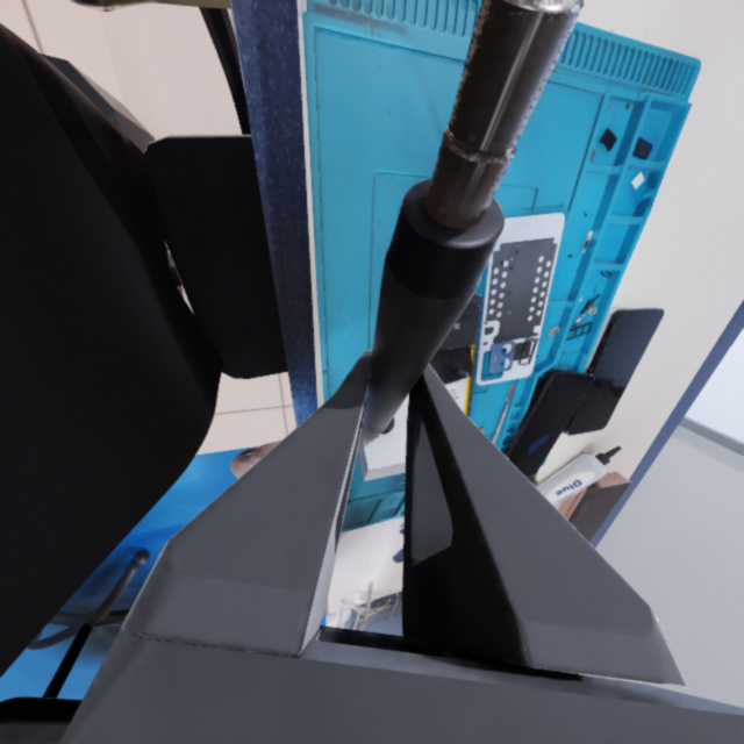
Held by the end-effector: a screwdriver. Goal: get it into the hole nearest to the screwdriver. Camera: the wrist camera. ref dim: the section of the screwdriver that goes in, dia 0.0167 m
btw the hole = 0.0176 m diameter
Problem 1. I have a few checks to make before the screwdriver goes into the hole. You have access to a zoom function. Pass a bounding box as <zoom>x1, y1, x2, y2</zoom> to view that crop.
<zoom>340, 340, 460, 460</zoom>
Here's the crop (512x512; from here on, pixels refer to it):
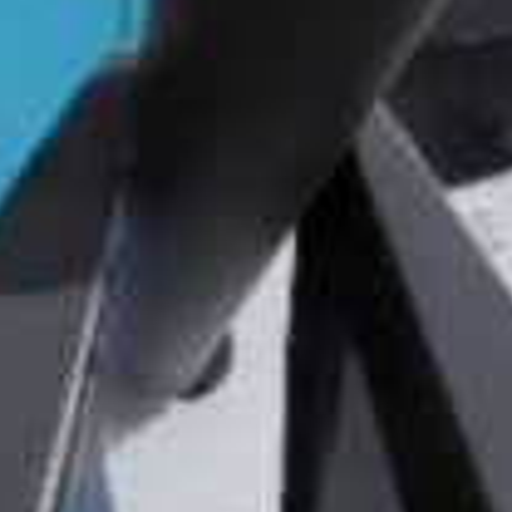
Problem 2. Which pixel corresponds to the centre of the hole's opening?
[179, 346]
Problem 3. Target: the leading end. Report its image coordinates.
[153, 346]
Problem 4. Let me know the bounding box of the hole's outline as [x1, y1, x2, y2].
[124, 294, 234, 400]
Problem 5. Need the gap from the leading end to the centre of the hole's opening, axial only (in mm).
2.8 mm
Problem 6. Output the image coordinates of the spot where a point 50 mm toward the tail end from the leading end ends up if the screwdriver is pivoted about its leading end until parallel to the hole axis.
[194, 201]
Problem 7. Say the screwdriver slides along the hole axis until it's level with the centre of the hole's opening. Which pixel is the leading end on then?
[151, 352]
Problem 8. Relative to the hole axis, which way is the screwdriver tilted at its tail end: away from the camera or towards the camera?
towards
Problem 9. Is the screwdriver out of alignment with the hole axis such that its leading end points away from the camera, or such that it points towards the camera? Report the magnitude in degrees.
away, 7.6°
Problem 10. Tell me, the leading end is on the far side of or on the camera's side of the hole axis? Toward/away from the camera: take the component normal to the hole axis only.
camera's side
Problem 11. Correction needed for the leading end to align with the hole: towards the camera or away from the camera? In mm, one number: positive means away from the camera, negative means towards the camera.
2.4
